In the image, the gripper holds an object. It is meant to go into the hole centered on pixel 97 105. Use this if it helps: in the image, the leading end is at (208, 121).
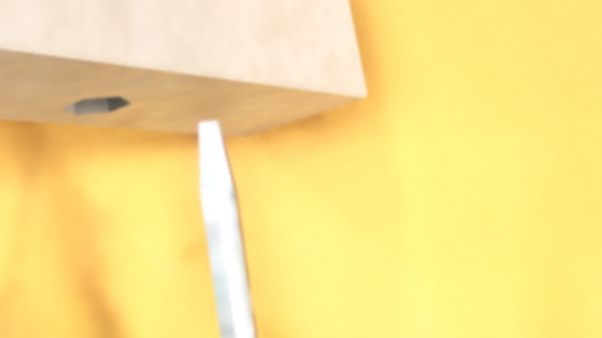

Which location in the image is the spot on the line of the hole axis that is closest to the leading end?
(103, 152)

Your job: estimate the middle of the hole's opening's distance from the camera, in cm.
12.9 cm

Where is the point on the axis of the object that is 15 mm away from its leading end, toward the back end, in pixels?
(227, 253)

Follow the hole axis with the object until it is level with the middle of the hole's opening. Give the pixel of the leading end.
(200, 72)

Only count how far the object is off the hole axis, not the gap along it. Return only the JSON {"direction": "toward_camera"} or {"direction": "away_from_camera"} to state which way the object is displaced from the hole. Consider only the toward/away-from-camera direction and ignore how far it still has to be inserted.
{"direction": "toward_camera"}

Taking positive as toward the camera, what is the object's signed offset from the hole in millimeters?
+8.6 mm

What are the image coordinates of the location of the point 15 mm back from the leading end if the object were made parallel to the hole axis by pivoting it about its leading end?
(230, 253)

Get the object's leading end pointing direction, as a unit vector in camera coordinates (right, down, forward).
[-0.14, -0.99, 0.05]

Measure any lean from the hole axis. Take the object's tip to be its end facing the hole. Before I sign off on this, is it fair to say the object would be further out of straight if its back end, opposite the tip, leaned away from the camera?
Yes

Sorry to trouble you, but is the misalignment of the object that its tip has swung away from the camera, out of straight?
No

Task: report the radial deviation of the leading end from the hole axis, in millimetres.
15.3 mm
